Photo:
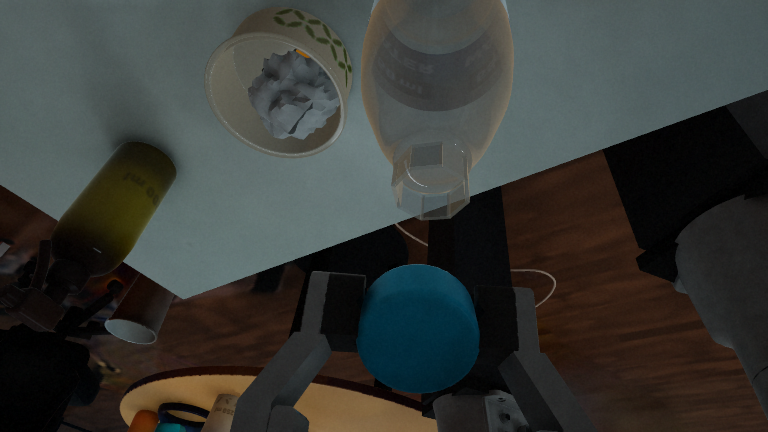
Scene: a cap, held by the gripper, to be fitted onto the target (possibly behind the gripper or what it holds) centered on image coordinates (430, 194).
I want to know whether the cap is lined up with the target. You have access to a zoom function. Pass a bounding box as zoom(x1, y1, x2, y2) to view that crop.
zoom(280, 70, 580, 370)
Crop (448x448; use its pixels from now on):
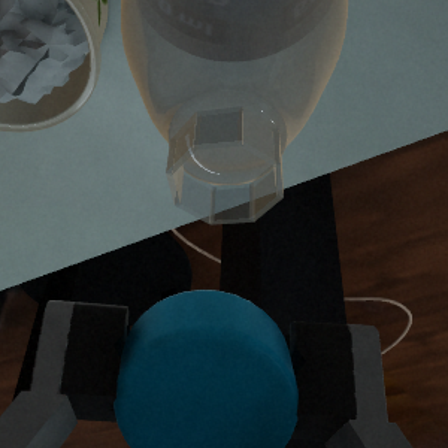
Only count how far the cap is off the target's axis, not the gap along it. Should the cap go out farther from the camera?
No
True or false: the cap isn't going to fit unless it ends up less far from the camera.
True
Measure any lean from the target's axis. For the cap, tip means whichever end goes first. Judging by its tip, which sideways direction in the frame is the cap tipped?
Left
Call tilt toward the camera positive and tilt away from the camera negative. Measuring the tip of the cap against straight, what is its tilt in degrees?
-26°
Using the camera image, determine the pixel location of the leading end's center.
(205, 361)
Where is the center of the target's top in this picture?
(224, 185)
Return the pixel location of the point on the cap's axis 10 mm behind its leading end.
(205, 393)
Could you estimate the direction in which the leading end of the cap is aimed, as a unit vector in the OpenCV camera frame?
[0.06, -0.35, 0.93]
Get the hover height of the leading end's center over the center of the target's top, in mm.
37.0
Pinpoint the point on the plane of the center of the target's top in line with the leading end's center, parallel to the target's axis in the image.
(213, 217)
